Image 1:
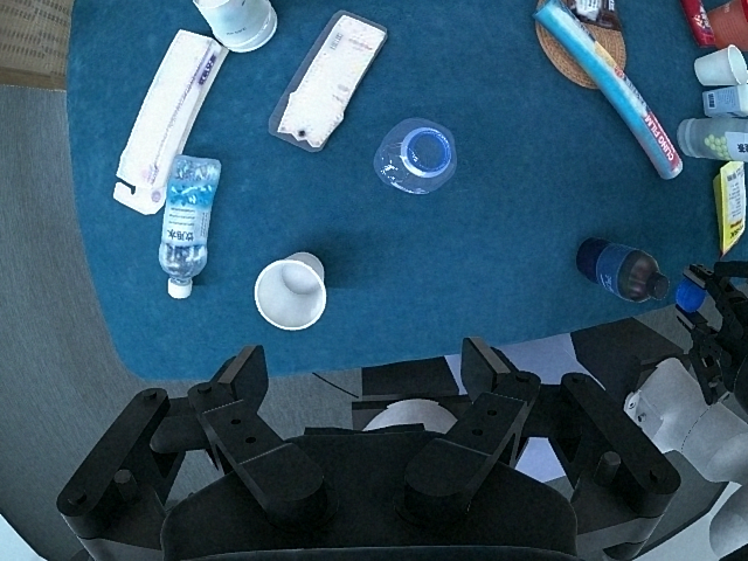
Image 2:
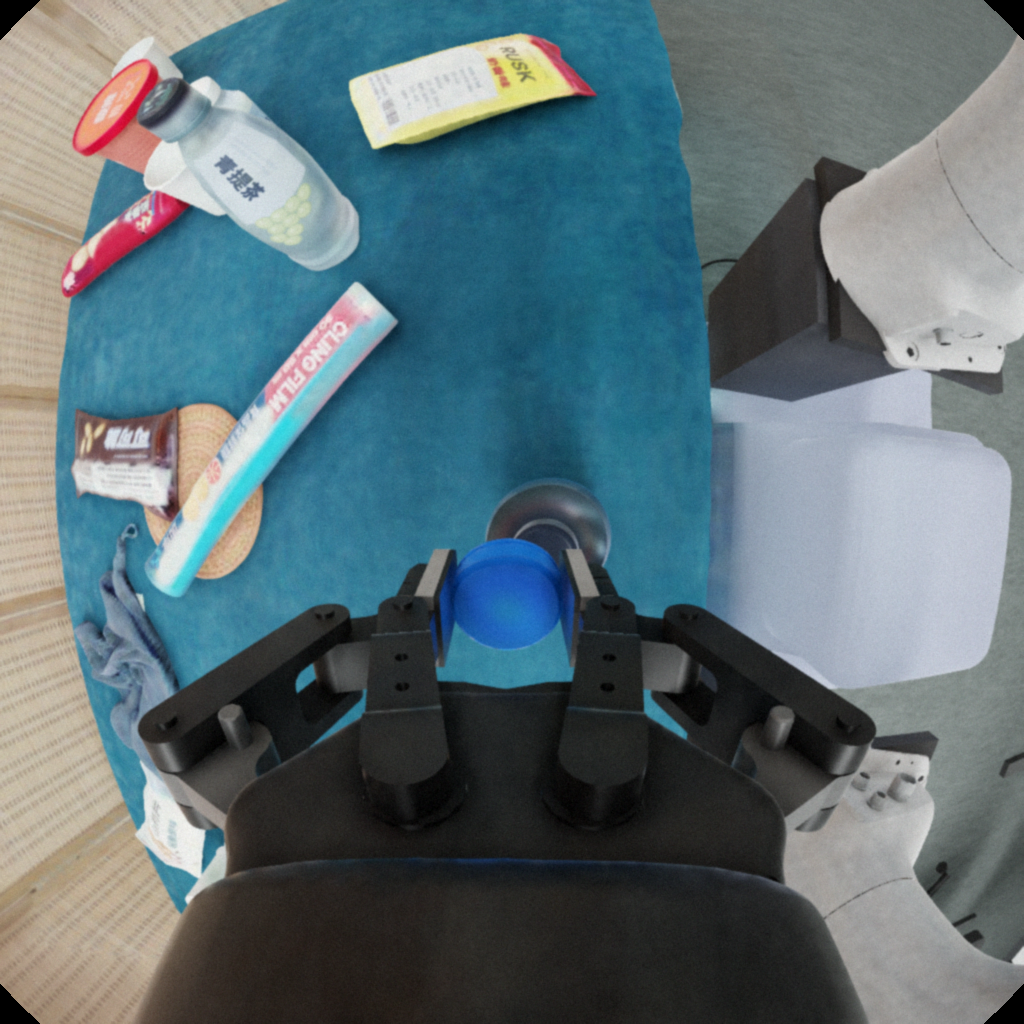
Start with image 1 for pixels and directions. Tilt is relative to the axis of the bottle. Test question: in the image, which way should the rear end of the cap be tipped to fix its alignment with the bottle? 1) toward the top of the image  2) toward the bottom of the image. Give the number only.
1
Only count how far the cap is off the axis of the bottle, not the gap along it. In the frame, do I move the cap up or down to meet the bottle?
down
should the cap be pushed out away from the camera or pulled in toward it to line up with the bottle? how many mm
pushed out away from the camera, 5.0 mm
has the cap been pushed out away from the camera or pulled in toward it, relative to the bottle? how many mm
pulled in toward the camera, 5.0 mm
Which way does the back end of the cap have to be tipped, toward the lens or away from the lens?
Away from the lens
